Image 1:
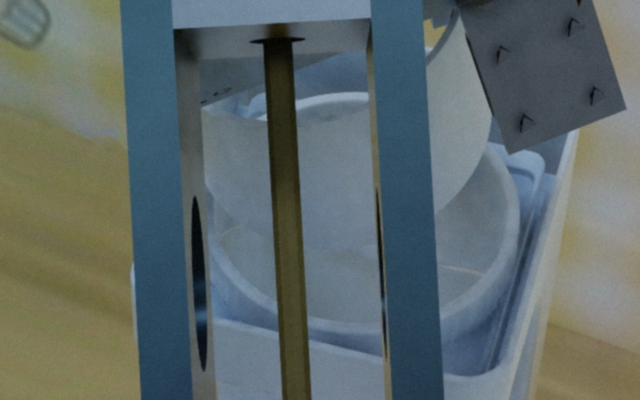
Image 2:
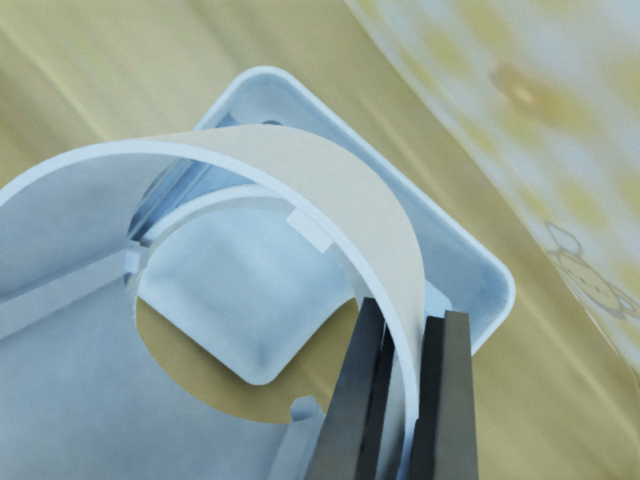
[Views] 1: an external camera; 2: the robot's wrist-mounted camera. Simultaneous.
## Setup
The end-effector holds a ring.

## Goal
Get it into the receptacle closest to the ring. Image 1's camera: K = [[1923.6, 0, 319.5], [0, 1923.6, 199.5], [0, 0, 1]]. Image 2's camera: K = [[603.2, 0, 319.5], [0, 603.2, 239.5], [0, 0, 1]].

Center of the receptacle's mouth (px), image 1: [365, 183]
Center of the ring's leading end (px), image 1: [340, 116]
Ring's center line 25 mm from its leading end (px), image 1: [325, 66]
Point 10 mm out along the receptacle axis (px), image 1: [367, 159]
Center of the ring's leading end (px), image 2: [263, 285]
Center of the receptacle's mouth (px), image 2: [269, 326]
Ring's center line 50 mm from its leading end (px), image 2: [188, 367]
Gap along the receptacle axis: 1.33 cm
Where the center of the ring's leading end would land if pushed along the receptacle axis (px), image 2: [264, 276]
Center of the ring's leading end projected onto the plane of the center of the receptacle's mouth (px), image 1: [339, 149]
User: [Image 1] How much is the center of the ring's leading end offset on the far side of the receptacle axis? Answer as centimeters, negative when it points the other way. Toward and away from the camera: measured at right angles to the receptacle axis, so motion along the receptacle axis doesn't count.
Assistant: +1.24
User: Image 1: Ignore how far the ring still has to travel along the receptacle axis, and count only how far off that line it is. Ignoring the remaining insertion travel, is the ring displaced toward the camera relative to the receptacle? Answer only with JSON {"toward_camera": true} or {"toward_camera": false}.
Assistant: {"toward_camera": false}
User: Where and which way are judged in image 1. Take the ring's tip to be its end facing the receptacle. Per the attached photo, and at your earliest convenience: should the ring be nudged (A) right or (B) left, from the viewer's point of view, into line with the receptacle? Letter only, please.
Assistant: A
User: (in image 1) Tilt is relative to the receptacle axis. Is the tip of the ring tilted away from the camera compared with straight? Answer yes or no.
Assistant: yes
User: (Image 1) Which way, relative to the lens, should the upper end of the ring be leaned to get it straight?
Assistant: Away from the lens
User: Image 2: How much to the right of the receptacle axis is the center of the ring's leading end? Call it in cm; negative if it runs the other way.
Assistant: -0.11
